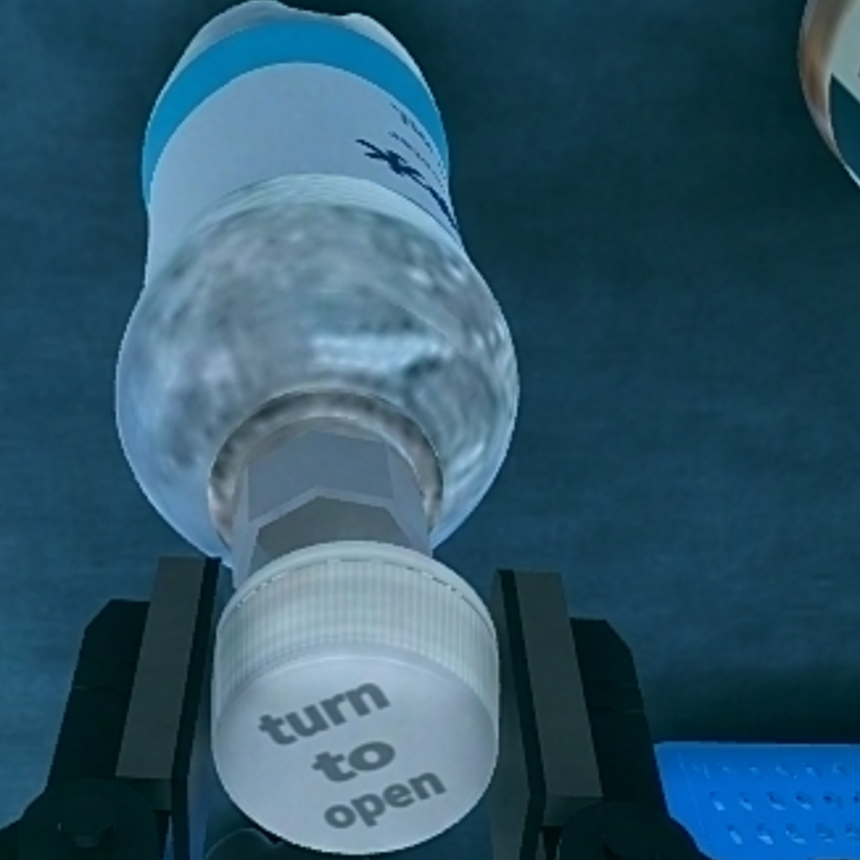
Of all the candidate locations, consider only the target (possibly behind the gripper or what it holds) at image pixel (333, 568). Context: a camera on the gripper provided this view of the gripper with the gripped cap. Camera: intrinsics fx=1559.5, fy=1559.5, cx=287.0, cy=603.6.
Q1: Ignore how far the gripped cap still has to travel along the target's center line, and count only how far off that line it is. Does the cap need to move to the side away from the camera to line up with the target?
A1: Yes

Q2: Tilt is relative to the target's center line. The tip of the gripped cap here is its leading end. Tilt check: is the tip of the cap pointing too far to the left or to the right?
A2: right

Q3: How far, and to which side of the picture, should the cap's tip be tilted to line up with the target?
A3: 4° to the left

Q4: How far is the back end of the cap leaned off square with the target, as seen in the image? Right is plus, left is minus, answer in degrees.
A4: -4°

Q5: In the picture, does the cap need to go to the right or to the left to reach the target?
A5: It needs to go to the left.
